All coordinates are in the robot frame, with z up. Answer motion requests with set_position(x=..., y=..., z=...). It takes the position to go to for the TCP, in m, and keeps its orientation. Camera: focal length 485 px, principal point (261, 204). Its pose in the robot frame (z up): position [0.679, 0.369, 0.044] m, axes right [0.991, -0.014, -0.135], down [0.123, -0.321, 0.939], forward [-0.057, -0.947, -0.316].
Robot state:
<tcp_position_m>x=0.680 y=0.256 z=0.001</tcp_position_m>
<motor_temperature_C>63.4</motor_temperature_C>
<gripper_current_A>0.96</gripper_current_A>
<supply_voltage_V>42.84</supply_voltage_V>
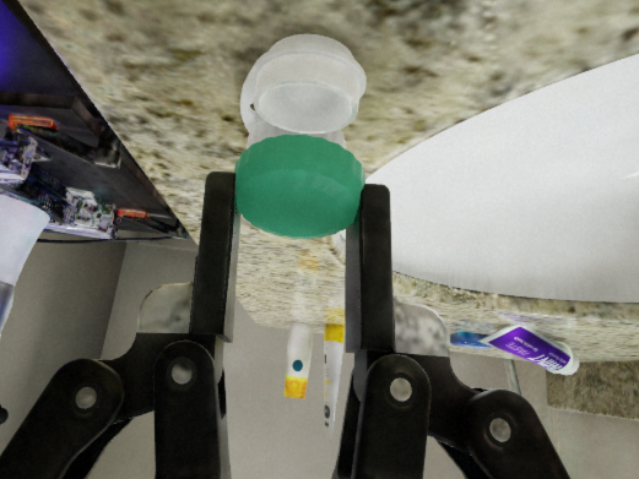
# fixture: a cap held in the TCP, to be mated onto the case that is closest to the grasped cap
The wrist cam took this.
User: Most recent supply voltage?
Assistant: 42.84 V
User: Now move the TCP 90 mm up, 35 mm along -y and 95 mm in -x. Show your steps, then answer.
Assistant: Now at x=0.680 y=0.256 z=0.001
Move by x=-0.095 y=-0.035 z=0.090
x: 0.680 - 0.095 = 0.585
y: 0.256 - 0.035 = 0.221
z: 0.001 + 0.090 = 0.091
So: set_position(x=0.585, y=0.221, z=0.091)
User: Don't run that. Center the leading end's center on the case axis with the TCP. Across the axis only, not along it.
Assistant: set_position(x=0.679, y=0.256, z=0.001)
